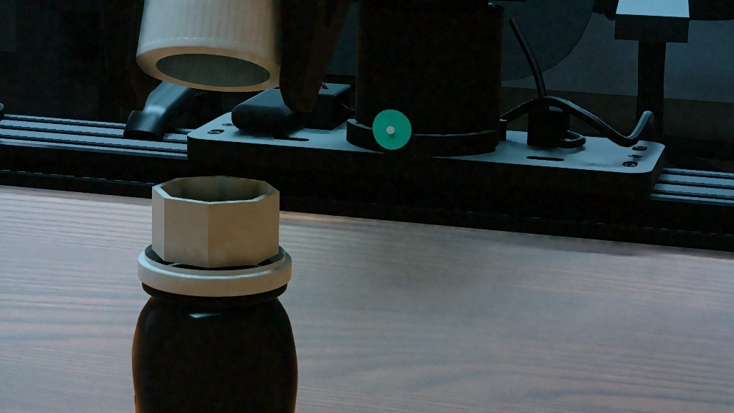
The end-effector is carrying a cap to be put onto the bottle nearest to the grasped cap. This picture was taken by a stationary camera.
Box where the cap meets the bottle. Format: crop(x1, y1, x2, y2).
crop(50, 0, 390, 340)
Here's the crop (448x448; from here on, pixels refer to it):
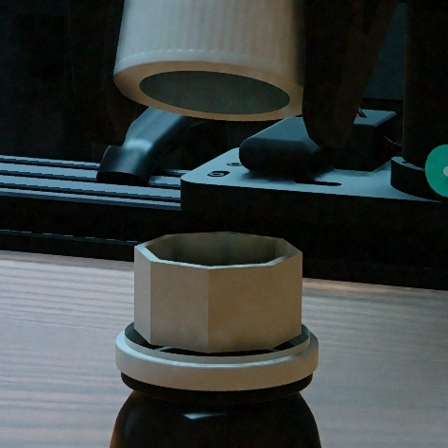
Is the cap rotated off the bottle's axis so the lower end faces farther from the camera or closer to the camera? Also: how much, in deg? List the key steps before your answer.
If it were straight, the cap would be seen about 81° from end-on
It's seen about 106° from end-on
Its rear end leans 106 - 81 = 25° farther from the camera, so its lower end points closer to the camera
Answer: closer, 25°
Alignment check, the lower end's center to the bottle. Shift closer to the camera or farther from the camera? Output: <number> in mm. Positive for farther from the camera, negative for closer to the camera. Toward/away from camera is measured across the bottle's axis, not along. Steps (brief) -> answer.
Lower end at (214, 93), bottle at (218, 249)
Gap along the axis ≈ 22.2 mm
Pushed straight on, it lands at (213, 241)
Its miss has a component of 7.6 px farther from the camera
Scale that way ≈ 1.53 px/mm
Offset = 7.6 / 1.53 = 5.0 mm
Answer: -5.0
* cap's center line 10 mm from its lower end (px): (221, 27)
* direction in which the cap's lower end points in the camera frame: [-0.08, 0.97, -0.21]
